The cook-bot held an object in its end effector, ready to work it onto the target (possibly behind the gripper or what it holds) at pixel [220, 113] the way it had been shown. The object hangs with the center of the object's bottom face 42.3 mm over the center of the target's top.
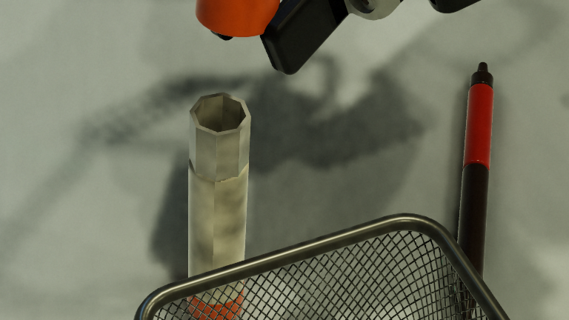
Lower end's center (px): (236, 17)
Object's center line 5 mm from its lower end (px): (237, 2)
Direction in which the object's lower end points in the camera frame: [-0.11, 0.81, 0.58]
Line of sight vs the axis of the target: 44°
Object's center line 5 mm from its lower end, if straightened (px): (236, 4)
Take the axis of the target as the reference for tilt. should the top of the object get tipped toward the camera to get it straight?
yes
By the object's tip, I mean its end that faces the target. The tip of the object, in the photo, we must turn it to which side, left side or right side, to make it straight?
right
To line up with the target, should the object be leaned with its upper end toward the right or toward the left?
Its upper end should be leaned toward the left.
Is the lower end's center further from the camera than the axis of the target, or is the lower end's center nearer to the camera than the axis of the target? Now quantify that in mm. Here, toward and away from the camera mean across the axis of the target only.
Nearer, 2 mm
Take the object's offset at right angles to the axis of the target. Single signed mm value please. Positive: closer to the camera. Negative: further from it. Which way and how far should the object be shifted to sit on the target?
-2
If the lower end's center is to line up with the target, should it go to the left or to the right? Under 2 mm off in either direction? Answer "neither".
Left
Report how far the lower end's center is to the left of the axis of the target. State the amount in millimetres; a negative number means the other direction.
-4
